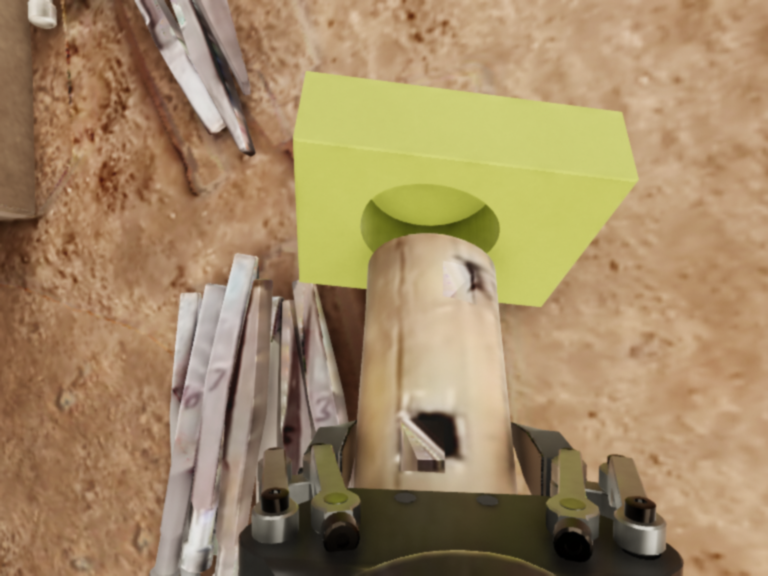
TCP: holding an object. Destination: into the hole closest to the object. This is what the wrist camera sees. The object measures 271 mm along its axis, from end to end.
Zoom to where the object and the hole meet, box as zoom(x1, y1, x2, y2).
zoom(210, 136, 650, 576)
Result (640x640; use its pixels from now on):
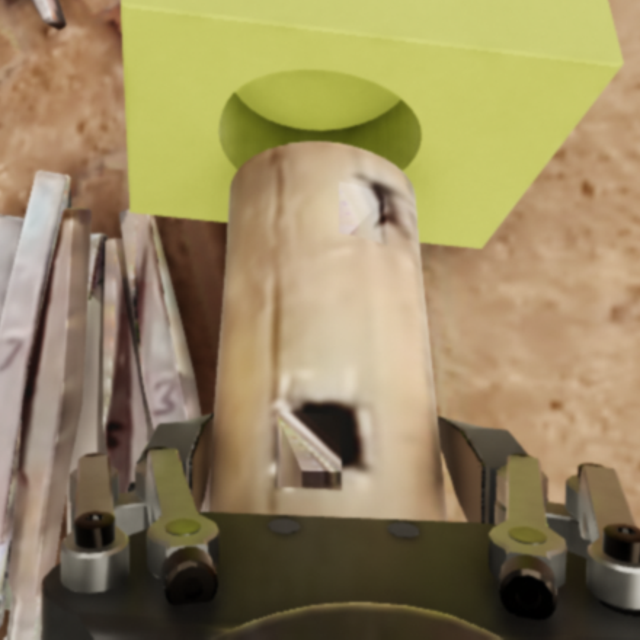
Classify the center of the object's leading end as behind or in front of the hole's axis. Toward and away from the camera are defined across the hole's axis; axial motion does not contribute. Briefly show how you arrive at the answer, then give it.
Leading end at (317,197), hole at (314,140)
Gap along the axis ≈ 4.6 mm
Pushed straight in, it lands at (317,186)
Its miss has a component of 45.8 px away from the viewer
Scale that way ≈ 1.73 px/mm
Offset = 45.8 / 1.73 = 26.5 mm
So: behind
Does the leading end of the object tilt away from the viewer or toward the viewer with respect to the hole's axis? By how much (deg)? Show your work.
Leading end at (317,197)
50 mm back along its center line: (318,330)
If it were straight, that would be at (315,333)
The difference has a component of 3.1 px toward the viewer
At about 1.26 px/mm, that's 3.1 / 1.26 = 2.5 mm
Its back end leans asin(2.5 / 50) = 3° that way, so its leading end points away from the viewer
So: away, 3 deg
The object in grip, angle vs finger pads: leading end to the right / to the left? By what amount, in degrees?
0 deg
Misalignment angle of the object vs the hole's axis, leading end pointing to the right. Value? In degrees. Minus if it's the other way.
-1
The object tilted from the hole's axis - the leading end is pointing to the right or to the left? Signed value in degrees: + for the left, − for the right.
1
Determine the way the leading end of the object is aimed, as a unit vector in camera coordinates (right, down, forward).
[0.04, -0.83, 0.55]
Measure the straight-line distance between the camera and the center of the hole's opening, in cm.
25.0 cm
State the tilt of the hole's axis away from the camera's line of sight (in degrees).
53 deg
